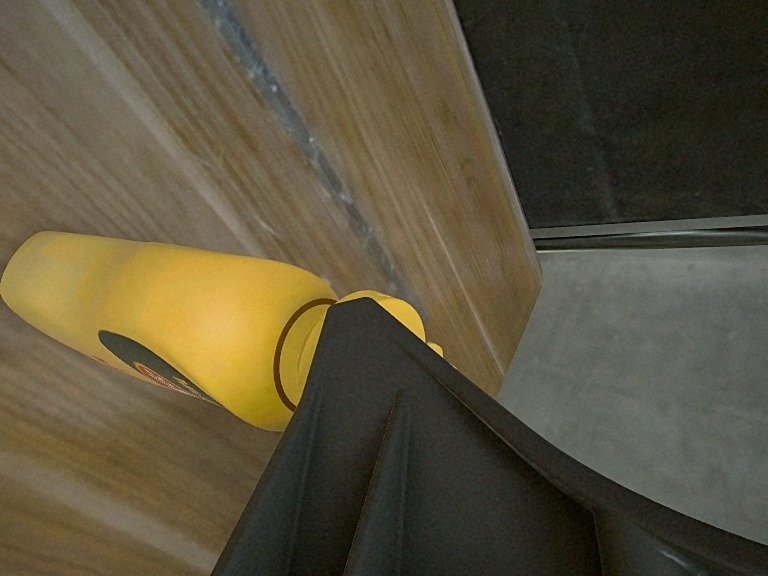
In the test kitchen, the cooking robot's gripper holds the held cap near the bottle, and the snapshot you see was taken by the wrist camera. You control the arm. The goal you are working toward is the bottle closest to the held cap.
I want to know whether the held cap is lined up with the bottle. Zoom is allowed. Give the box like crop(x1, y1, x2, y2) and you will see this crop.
crop(180, 230, 470, 520)
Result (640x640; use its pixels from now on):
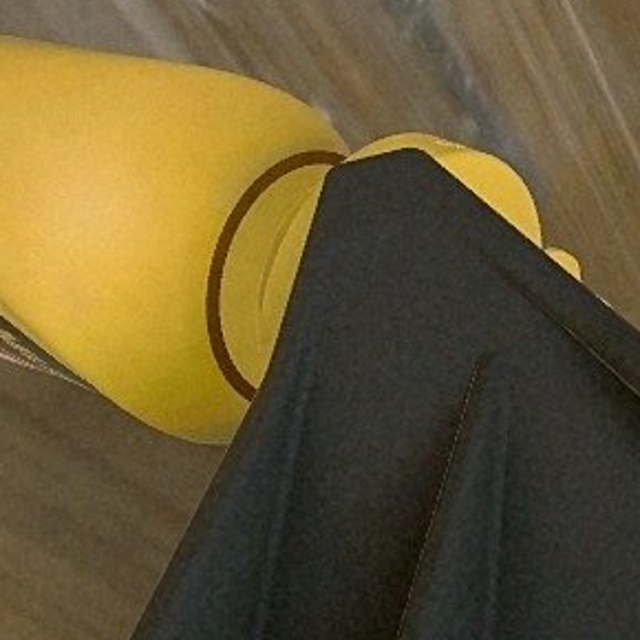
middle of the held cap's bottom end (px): (384, 285)
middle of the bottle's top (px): (346, 289)
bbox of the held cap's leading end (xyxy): [258, 132, 488, 435]
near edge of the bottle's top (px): (261, 269)
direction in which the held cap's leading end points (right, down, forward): [-0.73, -0.24, 0.64]
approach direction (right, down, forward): [-0.79, -0.10, 0.61]
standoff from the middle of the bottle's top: 20 mm
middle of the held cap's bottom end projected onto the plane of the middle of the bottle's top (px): (274, 259)
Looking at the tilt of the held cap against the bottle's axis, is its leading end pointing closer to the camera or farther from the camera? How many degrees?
1° farther
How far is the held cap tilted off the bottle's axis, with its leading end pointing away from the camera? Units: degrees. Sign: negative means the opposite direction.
1
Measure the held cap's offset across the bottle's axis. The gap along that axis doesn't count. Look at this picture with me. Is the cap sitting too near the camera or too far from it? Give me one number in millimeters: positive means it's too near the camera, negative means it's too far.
+16 mm
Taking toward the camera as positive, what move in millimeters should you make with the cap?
-16 mm
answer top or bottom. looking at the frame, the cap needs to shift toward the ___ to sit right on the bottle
bottom
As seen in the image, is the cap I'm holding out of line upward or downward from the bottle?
upward
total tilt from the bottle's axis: 9°
